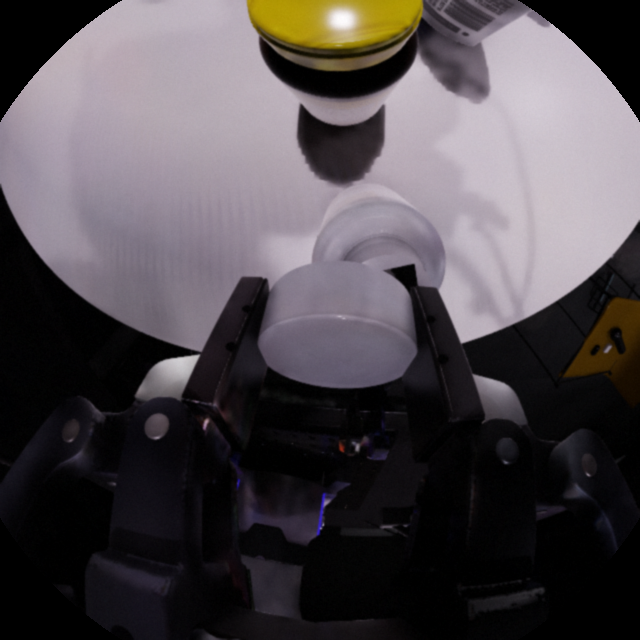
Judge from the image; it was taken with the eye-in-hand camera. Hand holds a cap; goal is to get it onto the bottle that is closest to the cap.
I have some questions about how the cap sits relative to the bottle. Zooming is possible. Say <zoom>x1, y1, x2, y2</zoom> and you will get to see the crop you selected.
<zoom>210, 150, 560, 500</zoom>
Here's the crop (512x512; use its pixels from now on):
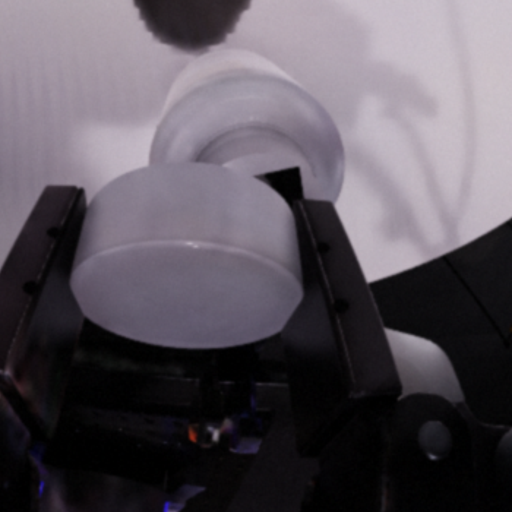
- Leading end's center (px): [189, 239]
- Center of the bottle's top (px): [260, 218]
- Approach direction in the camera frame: [0.09, -0.58, 0.81]
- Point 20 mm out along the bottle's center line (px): [273, 275]
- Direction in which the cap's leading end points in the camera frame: [0.09, -0.83, 0.55]
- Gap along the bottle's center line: 14.5 mm
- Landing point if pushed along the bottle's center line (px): [191, 202]
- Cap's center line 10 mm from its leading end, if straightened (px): [187, 274]
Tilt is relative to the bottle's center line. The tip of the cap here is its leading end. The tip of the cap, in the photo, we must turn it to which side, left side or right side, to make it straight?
left
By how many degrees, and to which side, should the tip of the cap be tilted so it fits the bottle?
4° to the left
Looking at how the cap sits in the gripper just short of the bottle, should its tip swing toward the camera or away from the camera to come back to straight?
Its tip should swing 20° away from the camera.
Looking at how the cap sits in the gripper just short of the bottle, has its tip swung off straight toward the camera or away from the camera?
Its tip has swung 20° toward the camera.
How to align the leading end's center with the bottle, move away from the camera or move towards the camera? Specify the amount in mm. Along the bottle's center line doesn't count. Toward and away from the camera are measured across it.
Away, 5.8 mm
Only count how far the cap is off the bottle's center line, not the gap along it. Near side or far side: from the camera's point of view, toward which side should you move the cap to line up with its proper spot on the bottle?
Far side
